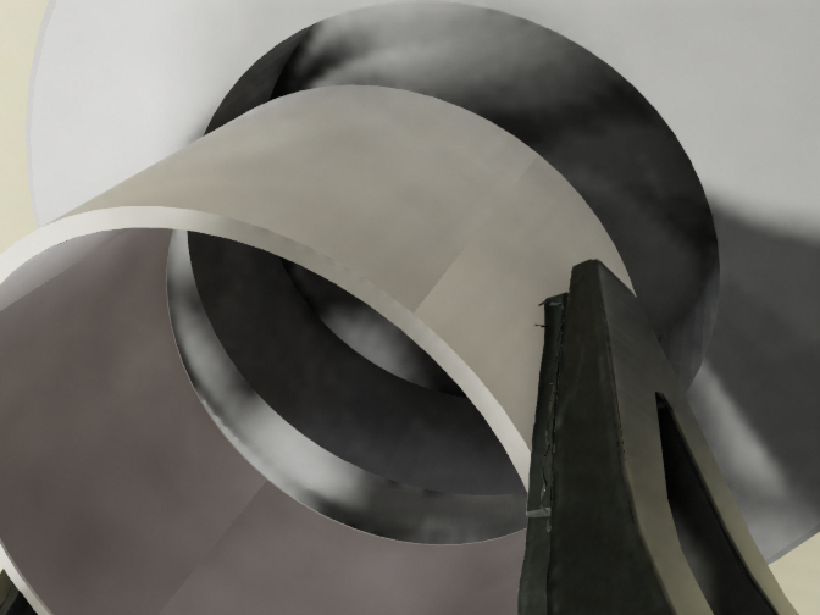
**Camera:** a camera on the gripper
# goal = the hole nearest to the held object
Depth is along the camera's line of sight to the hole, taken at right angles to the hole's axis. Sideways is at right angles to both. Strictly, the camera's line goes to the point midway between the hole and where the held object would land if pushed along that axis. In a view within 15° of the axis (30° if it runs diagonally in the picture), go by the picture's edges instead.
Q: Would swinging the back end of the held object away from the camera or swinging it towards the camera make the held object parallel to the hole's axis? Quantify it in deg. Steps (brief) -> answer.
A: If it were straight, the held object would be seen about 36° from end-on
It's seen about 36° from end-on
Its back end leans 36 - 36 = 0°
=> 0°

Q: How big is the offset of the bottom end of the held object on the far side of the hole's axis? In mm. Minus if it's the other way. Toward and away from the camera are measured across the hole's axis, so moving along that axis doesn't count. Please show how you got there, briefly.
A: Leading end at (378, 346), hole at (431, 281)
Gap along the axis ≈ 3.7 mm
Pushed straight in, it lands at (385, 334)
Its miss has a component of 68.9 px away from the camera
Scale that way ≈ 5.44 px/mm
Offset = 68.9 / 5.44 = 12.7 mm
=> +12.7

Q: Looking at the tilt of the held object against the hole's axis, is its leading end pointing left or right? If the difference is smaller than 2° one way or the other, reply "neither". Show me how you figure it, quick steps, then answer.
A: Leading end at (378, 346)
30 mm back along its center line: (293, 452)
If it were straight, that would be at (309, 463)
The difference has a component of 19.2 px left
At about 7.68 px/mm, that's 19.2 / 7.68 = 2.5 mm
Its back end leans asin(2.5 / 30) = 5° that way, so its leading end points right
=> Right
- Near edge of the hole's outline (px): (572, 40)
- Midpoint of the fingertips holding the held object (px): (310, 394)
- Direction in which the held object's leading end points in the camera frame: [0.39, -0.46, 0.80]
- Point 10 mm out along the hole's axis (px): (413, 313)
